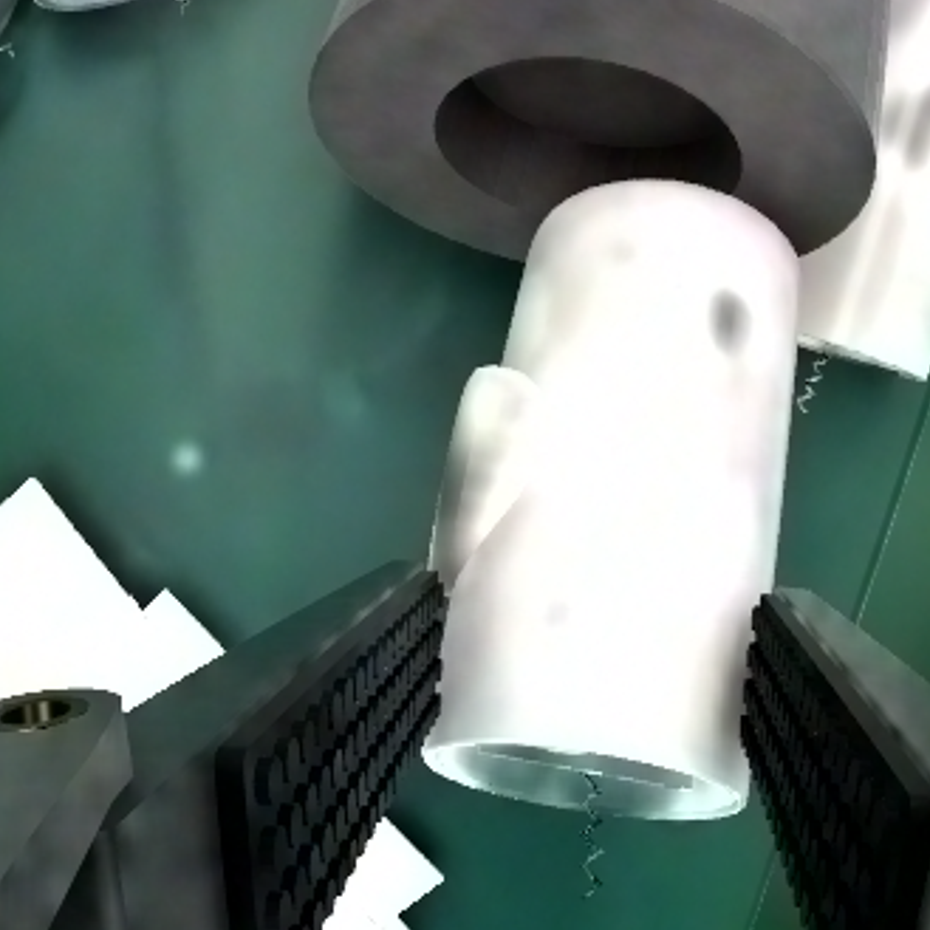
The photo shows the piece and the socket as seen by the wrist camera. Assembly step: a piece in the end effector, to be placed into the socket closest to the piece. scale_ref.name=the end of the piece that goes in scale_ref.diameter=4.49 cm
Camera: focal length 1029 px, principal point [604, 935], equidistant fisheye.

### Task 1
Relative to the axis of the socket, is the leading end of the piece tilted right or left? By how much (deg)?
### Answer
0°

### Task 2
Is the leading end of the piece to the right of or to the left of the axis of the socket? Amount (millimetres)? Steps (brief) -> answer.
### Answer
Leading end at [667, 260], socket at [586, 151]
Gap along the axis ≈ 4.3 mm
Pushed straight in, it lands at [671, 240]
Its miss has a component of 101.0 px right
Scale that way ≈ 6.39 px/mm
Offset = 101.0 / 6.39 = 15.8 mm
So: Right, 15.8 mm

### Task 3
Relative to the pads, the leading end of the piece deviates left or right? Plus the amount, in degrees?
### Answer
Right, 4°

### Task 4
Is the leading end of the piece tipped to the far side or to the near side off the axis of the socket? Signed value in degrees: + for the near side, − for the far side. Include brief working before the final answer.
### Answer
If it were straight, the piece would be seen about 60° from end-on
It's seen about 50° from end-on
Its rear end leans 60 - 50 = 10° to the near side, so its leading end points to the far side
So: -10

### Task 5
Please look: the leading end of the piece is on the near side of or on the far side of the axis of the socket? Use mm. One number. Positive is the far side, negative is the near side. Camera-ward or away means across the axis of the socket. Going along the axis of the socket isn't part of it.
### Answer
22.6

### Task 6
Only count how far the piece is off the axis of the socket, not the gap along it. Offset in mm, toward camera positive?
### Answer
-22.6 mm
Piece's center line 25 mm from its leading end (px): [648, 376]
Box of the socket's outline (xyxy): [434, 56, 742, 227]
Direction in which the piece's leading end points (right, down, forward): [0.15, -0.99, 0.05]
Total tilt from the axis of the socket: 10°
